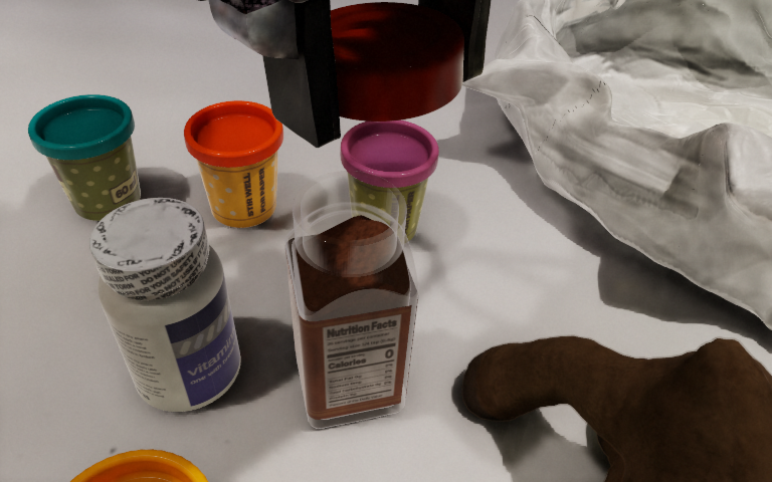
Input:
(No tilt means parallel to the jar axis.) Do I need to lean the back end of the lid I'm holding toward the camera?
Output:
Yes.
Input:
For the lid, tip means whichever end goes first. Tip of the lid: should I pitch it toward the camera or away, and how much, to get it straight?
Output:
Away, 3°
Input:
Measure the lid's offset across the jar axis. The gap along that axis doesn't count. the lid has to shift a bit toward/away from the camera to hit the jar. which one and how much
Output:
away, 3 mm
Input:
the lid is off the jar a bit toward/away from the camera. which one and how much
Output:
toward, 3 mm
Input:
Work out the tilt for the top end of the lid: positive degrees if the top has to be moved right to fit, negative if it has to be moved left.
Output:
+4°
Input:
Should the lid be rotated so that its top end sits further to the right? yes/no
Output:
yes
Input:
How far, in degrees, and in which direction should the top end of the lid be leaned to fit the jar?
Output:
4° to the right
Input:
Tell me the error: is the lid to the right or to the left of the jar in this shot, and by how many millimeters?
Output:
To the right, 9 millimeters
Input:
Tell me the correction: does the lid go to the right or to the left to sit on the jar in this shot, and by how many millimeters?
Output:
To the left, 9 millimeters
